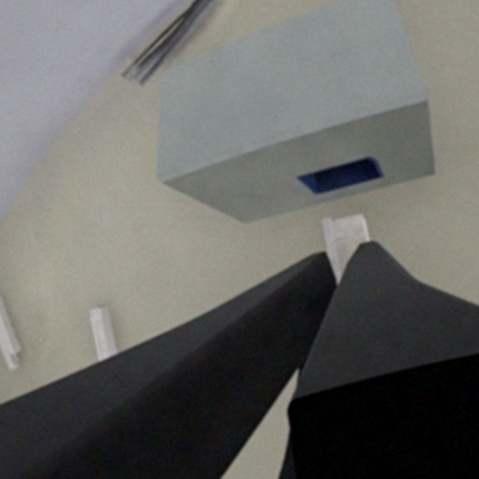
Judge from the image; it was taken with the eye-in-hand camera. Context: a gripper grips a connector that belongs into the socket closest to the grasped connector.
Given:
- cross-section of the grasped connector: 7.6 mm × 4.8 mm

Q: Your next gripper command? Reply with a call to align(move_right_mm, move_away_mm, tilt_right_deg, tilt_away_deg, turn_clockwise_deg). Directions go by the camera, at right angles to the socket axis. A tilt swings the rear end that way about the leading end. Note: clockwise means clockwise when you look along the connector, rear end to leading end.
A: align(1.2, -8.8, 0, 1, -3)
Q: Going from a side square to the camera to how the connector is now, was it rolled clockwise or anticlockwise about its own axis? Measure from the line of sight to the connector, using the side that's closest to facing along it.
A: anticlockwise
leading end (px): (343, 217)
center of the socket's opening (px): (342, 176)
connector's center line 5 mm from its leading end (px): (348, 242)
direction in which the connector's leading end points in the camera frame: [-0.17, -0.93, 0.32]
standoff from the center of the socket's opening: 4.8 mm
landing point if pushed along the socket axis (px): (339, 194)
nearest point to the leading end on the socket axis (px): (347, 202)
